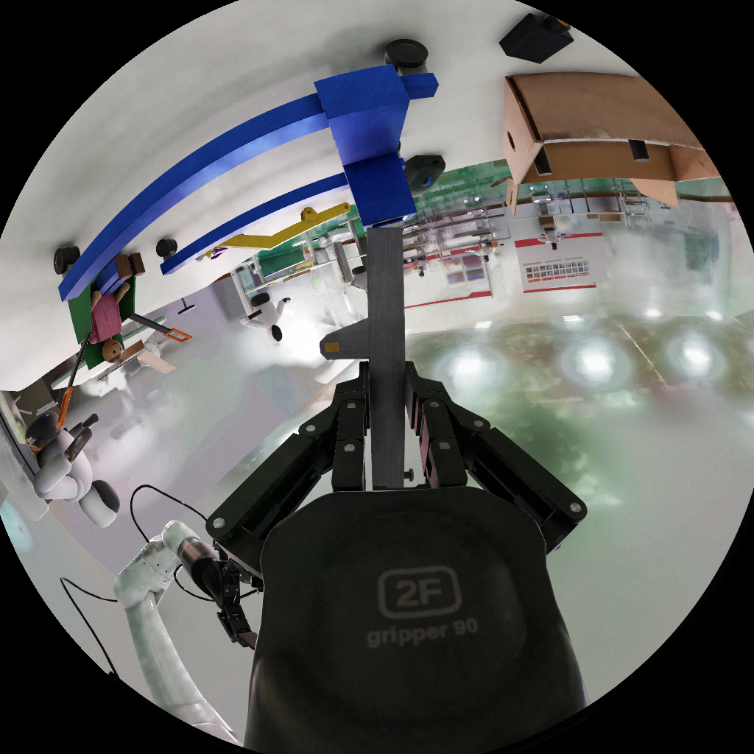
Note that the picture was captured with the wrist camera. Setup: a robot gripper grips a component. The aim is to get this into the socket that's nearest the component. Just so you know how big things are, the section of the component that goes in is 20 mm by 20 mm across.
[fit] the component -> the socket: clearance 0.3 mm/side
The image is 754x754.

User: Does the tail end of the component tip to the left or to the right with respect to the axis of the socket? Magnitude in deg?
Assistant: 14° left
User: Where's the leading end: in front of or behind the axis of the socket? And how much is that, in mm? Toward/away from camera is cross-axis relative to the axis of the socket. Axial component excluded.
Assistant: Hard to tell from this view: somewhere between 29 mm in front and 5 mm in front. A closer look or another angle would help.
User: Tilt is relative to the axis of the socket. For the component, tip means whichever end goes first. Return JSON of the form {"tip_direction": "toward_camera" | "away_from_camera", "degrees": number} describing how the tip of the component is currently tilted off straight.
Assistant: {"tip_direction": "away_from_camera", "degrees": 16}
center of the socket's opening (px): [388, 222]
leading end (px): [383, 232]
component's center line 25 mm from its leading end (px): [384, 272]
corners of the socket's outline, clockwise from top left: [372, 225], [407, 215], [403, 220], [372, 228]
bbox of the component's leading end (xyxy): [366, 227, 402, 238]
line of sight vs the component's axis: 70°
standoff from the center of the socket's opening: 6 mm
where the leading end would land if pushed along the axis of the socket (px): [380, 222]
